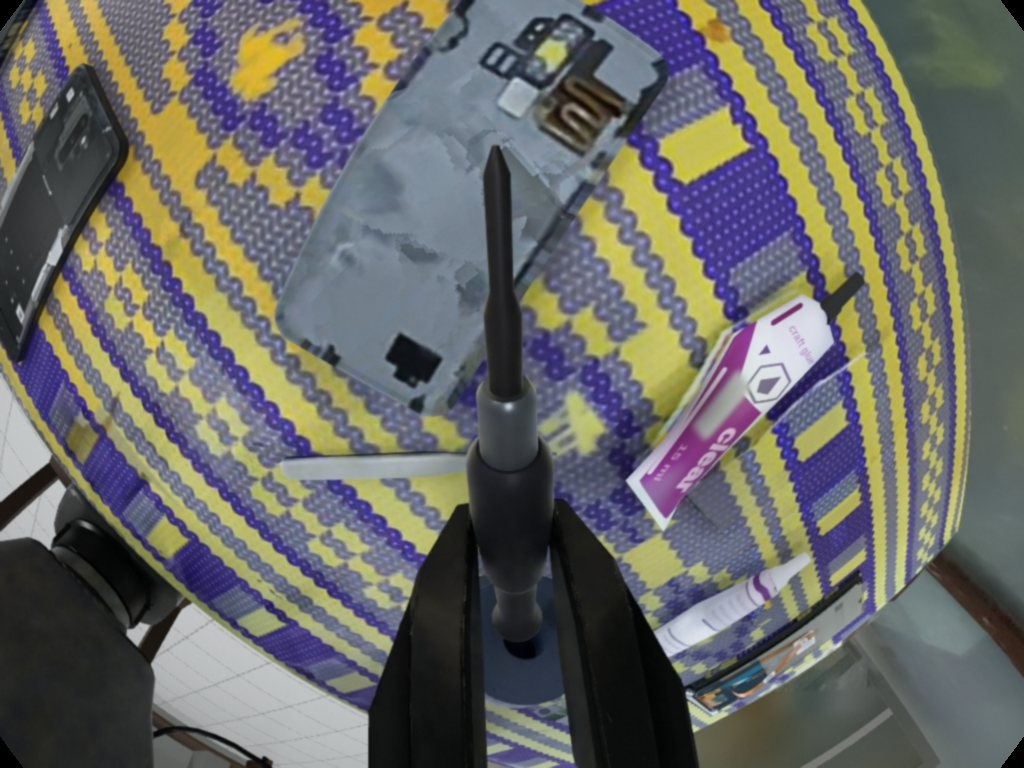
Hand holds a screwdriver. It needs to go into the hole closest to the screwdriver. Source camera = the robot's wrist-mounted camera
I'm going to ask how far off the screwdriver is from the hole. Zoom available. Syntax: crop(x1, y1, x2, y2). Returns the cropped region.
crop(450, 560, 590, 700)
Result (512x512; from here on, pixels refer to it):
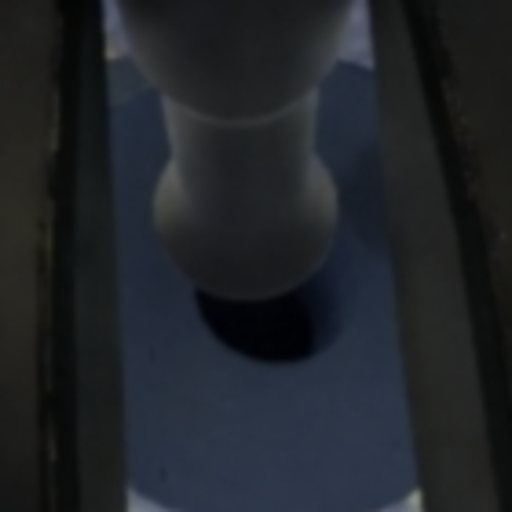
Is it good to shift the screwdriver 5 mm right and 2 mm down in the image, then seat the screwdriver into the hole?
Not yet. Swing the screwdriver's rear end 7° right, pivoting on its leading end. Then make that move, and slide it straight in.
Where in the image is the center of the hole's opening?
(277, 285)
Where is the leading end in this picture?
(246, 217)
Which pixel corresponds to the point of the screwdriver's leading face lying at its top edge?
(245, 135)
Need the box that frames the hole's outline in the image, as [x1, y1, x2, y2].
[194, 208, 360, 363]
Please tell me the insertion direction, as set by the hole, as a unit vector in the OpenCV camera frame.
[-0.09, 0.70, 0.70]
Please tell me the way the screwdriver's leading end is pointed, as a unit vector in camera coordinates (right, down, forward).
[0.02, 0.72, 0.69]
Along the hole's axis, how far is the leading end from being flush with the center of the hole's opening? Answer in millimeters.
Can't tell exactly when looking along the axis: roughly 12 to 29 mm. A look from the side would settle it.
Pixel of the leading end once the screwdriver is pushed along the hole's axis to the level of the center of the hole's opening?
(223, 265)
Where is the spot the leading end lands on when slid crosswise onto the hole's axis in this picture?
(307, 240)
